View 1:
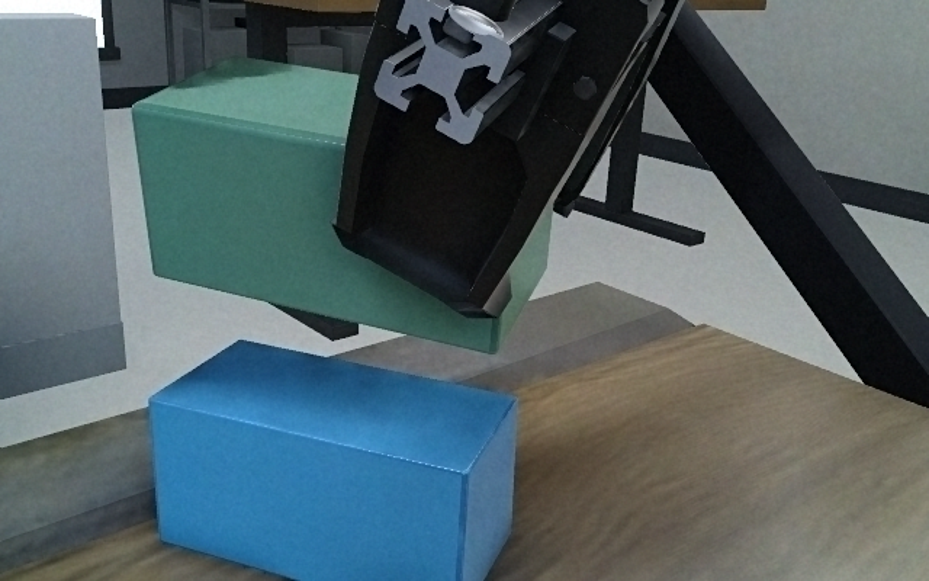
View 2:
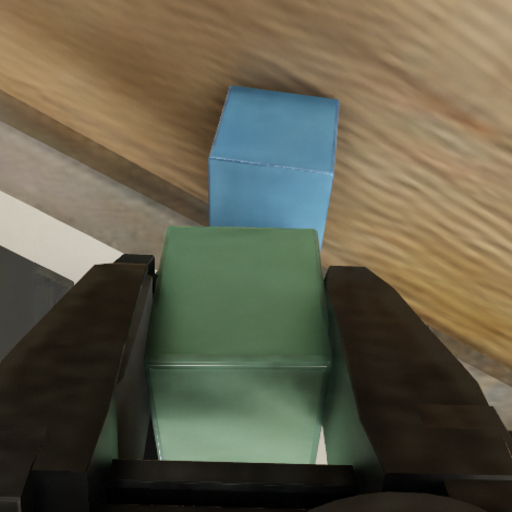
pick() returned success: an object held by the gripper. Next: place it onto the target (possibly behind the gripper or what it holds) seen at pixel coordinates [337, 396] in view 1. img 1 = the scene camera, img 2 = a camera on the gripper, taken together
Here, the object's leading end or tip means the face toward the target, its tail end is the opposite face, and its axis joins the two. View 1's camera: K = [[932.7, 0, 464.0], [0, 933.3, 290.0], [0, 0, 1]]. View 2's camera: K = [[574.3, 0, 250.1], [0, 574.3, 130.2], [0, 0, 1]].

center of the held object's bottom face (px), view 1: (354, 273)
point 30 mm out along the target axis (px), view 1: (338, 236)
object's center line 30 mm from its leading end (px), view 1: (352, 104)
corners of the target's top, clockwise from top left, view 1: (143, 397), (239, 337), (522, 395), (466, 474)
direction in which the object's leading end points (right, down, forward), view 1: [-0.05, 0.86, 0.50]
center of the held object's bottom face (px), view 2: (240, 321)
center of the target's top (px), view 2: (263, 249)
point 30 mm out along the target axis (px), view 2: (242, 354)
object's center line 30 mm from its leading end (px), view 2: (237, 458)
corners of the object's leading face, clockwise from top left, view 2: (165, 224), (318, 226), (298, 395), (181, 393)
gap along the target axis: 23.3 mm
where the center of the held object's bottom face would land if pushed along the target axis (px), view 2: (257, 242)
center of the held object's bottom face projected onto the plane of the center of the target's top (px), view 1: (353, 395)
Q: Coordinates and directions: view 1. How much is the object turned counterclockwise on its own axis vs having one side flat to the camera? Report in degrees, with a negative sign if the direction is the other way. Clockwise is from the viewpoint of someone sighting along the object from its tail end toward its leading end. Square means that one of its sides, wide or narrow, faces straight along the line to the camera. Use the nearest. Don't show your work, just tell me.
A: -25.2
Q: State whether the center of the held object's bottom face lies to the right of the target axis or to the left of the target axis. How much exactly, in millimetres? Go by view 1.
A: right, 2.9 mm
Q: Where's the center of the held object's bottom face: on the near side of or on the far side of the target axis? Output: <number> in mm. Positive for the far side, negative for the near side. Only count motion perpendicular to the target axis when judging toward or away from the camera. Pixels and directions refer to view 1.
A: 0.5
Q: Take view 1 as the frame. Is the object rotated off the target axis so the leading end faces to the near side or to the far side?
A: far side
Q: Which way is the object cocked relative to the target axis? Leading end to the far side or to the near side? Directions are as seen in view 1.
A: far side
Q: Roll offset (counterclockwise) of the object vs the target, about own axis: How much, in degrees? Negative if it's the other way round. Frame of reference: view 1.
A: 1.7
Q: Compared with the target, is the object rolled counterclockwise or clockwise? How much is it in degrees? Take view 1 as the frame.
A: counterclockwise, 1.7 degrees
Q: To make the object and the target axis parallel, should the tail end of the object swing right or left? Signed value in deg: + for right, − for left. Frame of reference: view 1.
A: 1.1
